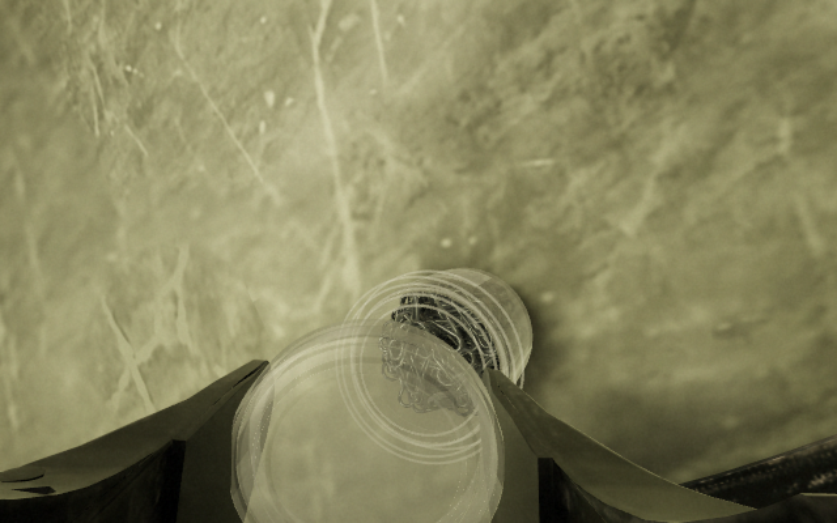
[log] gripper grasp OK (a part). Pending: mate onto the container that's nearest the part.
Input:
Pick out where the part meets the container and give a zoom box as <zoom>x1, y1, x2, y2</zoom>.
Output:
<zoom>110, 53, 580, 523</zoom>
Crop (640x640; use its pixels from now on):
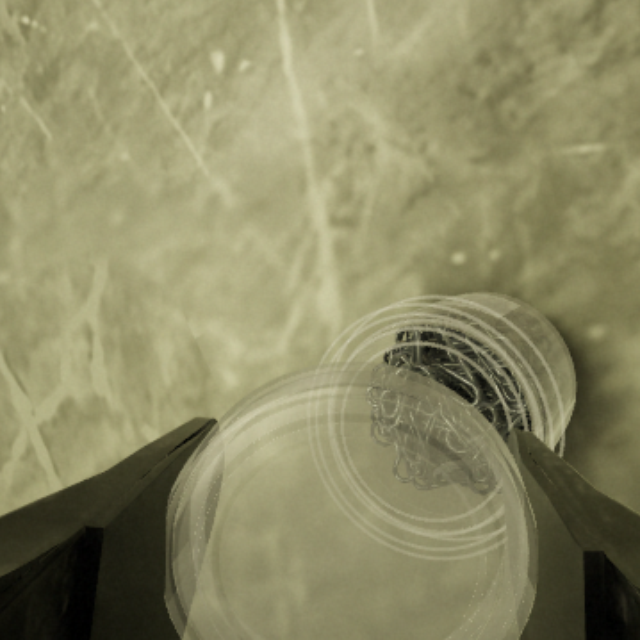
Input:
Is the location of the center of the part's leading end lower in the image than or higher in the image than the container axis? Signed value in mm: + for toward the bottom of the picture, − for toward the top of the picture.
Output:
3
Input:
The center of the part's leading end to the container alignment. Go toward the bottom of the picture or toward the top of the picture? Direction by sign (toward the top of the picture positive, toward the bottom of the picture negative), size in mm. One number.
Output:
3
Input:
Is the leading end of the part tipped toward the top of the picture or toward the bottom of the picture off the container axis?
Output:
Up
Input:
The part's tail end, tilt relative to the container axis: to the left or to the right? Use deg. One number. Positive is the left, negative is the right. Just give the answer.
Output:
-21
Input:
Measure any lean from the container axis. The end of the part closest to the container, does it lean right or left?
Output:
It leans left.
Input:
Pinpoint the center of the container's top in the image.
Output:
[422, 433]
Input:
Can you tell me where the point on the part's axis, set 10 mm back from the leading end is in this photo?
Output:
[350, 560]
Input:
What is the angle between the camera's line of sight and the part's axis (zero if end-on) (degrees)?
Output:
28
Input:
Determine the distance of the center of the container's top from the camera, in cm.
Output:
16.8 cm
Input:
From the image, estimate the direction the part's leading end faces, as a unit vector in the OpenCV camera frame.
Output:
[-0.01, -0.16, 0.99]
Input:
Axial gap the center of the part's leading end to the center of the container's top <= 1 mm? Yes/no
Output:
No
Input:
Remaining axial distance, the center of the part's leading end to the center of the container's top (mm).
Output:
43 mm
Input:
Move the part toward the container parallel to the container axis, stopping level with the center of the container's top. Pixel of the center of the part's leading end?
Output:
[437, 450]
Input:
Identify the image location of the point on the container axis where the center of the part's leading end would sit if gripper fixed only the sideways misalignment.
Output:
[335, 506]
